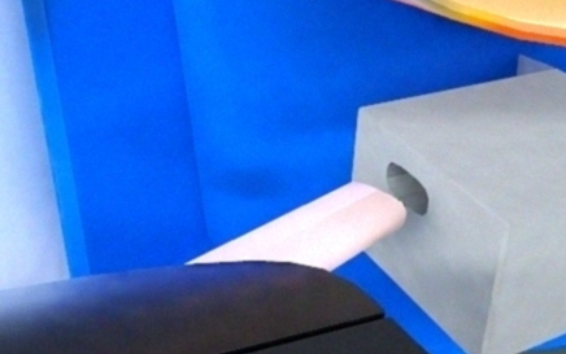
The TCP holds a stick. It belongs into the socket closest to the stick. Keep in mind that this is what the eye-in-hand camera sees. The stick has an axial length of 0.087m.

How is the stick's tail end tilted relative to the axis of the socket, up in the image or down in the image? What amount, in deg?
7.8° down
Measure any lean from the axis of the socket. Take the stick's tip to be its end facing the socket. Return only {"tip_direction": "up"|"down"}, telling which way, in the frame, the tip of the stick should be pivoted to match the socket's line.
{"tip_direction": "down"}
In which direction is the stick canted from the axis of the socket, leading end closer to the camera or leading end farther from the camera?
Farther
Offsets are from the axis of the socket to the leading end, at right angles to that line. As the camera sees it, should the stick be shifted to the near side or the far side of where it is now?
the far side
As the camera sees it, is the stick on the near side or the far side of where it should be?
the near side
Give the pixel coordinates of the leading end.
(380, 202)
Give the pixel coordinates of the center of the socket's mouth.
(406, 188)
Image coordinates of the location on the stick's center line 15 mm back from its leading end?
(331, 229)
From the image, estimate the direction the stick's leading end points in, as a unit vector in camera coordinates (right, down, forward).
[0.49, -0.19, 0.85]
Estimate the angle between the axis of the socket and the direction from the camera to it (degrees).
57.7
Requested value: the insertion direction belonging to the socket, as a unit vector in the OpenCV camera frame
[0.83, -0.17, 0.53]
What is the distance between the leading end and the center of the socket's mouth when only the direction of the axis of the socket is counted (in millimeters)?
7.8
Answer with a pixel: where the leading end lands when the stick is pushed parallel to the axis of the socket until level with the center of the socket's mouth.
(418, 191)
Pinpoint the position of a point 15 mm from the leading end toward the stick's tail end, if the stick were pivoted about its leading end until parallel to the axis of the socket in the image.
(301, 223)
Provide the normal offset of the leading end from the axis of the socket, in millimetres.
3.4
